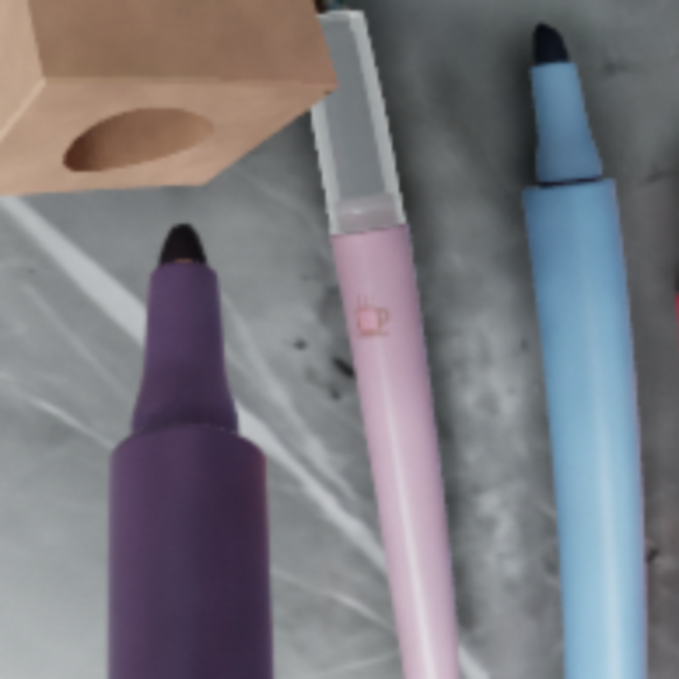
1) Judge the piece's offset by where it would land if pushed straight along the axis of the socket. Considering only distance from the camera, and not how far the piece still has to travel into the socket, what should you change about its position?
Move it farther from the camera
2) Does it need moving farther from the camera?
Yes.
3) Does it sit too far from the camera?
No.
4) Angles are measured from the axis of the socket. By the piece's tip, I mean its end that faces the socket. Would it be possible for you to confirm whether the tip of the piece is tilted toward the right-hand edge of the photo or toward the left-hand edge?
It is tilted toward the right-hand edge.
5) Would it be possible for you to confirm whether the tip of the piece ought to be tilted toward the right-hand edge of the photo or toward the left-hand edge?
It ought to be tilted toward the left-hand edge.
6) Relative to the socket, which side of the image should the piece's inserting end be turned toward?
Left
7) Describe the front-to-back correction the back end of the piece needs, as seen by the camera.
Leaning away from the camera
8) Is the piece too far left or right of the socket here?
right
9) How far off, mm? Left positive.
-2.9 mm
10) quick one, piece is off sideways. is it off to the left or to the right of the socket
to the right
